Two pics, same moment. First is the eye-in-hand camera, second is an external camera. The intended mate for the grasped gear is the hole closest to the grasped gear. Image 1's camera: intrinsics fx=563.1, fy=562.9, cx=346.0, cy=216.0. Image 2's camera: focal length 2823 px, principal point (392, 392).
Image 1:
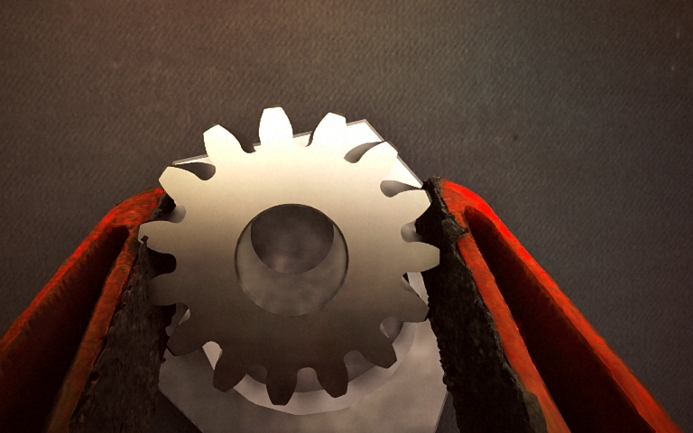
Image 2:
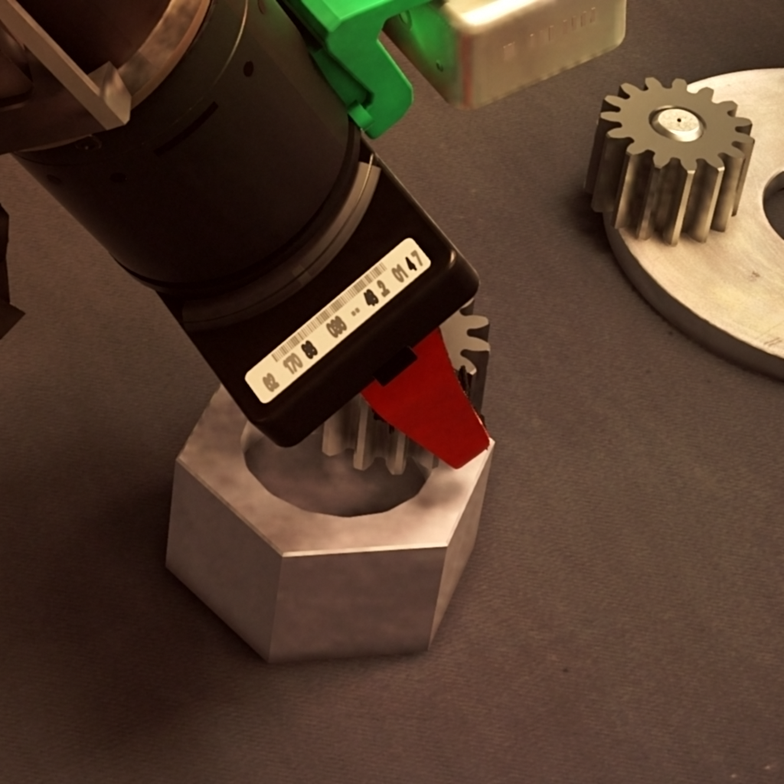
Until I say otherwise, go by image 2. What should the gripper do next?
Swing the grasped gear's tail end 2 deg right and 2 deg away from the camera, pivoting on its leading end. Move the grasped gear 10 mm left and 10 mm towards the camera. Then push it straight in.

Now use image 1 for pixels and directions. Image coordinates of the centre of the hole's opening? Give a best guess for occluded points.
(308, 303)

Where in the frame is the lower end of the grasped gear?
(292, 233)

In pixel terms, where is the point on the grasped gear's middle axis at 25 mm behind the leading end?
(292, 259)

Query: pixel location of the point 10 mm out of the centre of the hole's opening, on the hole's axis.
(309, 316)

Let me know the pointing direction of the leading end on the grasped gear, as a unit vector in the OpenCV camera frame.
[-0.09, -0.12, 0.99]

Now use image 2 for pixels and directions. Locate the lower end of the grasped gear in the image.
(387, 409)

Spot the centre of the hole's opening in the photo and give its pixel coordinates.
(337, 448)

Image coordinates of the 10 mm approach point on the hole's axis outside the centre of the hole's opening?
(342, 416)

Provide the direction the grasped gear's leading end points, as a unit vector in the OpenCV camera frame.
[-0.08, 0.72, 0.69]

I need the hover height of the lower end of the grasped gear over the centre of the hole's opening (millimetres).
5 mm

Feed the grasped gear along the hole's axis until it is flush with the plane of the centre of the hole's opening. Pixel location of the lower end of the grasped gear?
(385, 424)

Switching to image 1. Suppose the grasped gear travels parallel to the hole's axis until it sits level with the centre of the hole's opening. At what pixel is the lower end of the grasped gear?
(292, 230)

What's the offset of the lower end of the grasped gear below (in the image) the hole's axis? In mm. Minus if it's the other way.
-14

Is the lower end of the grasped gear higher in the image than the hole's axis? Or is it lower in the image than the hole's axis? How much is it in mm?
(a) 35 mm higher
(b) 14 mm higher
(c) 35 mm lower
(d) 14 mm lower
b
